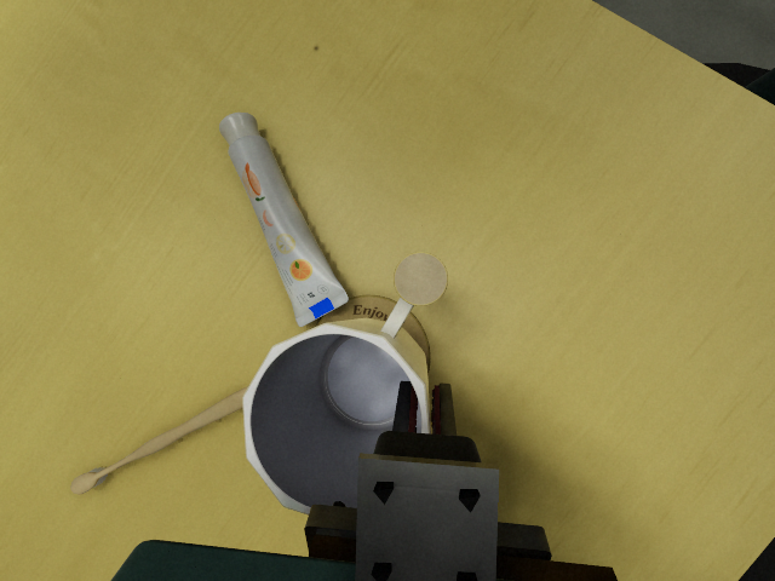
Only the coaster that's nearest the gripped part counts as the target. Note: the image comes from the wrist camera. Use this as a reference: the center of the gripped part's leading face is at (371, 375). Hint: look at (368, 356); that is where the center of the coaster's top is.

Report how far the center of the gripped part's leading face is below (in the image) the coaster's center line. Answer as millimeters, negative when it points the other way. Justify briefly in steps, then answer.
Leading end at (371, 375), coaster at (368, 356)
Gap along the axis ≈ 24.5 mm
Pushed straight on, it lands at (376, 369)
Its miss has a component of 12.6 px down in the image
Scale that way ≈ 1.26 px/mm
Offset = 12.6 / 1.26 = 10.0 mm
=> 10.0
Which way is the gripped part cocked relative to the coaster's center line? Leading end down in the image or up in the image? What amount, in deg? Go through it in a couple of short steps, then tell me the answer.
Leading end at (371, 375)
50 mm back along its center line: (358, 391)
If it were straight, that would be at (356, 393)
The difference has a component of 1.2 px up in the image
At about 1.73 px/mm, that's 1.2 / 1.73 = 0.7 mm
Its back end leans asin(0.7 / 50) = 1° that way, so its leading end points down in the image
=> Down, 1 degree
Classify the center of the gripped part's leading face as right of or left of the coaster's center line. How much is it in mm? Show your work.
Leading end at (371, 375), coaster at (368, 356)
Gap along the axis ≈ 24.5 mm
Pushed straight on, it lands at (376, 369)
Its miss has a component of 8.5 px right
Scale that way ≈ 1.23 px/mm
Offset = 8.5 / 1.23 = 6.9 mm
=> Right, 6.9 mm
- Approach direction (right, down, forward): [0.12, 0.04, 0.99]
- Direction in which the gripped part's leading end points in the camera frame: [0.11, 0.06, 0.99]
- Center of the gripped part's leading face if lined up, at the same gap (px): (362, 361)
